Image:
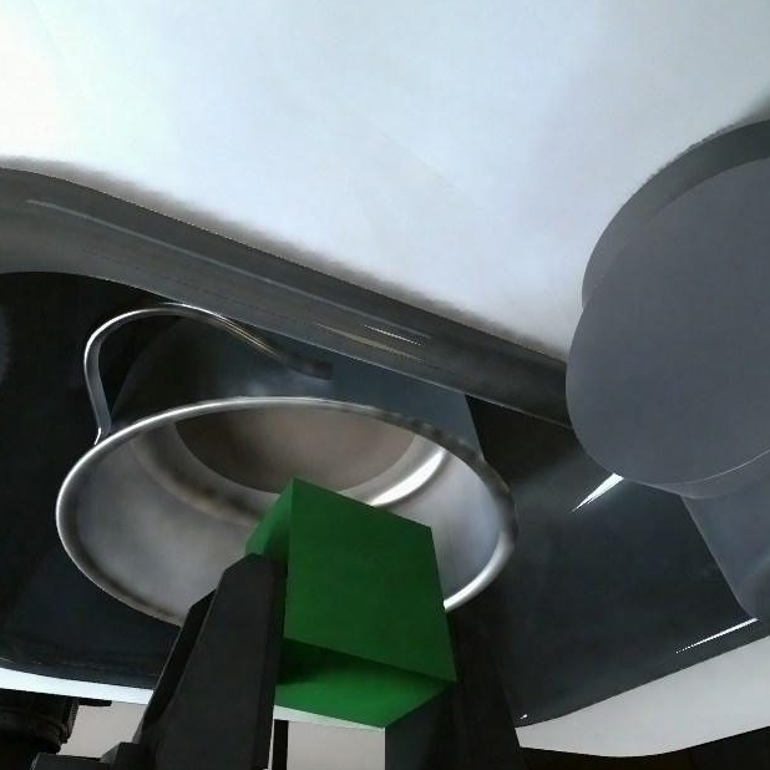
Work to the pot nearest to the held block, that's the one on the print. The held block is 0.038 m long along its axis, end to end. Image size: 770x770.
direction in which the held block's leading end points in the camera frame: [0.00, -0.69, 0.72]
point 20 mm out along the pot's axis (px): (286, 627)
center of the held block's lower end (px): (337, 535)
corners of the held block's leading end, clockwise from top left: (293, 477), (431, 527), (372, 582), (246, 542)
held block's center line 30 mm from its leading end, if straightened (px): (339, 658)

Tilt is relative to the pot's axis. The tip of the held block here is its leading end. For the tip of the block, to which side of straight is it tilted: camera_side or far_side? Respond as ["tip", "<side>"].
["tip", "far_side"]

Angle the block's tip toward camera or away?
toward

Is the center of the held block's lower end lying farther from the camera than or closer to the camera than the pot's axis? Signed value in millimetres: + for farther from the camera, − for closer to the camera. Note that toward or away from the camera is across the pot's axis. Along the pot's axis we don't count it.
-20.0

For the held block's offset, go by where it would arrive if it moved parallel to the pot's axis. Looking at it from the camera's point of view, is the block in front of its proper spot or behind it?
front
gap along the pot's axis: 5.0 mm

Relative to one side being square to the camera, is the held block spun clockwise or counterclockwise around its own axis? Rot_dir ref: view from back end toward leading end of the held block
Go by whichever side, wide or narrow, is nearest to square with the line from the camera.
clockwise
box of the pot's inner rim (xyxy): [67, 410, 504, 639]
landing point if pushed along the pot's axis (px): (336, 517)
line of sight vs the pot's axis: 60.2 degrees
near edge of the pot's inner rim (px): (283, 408)
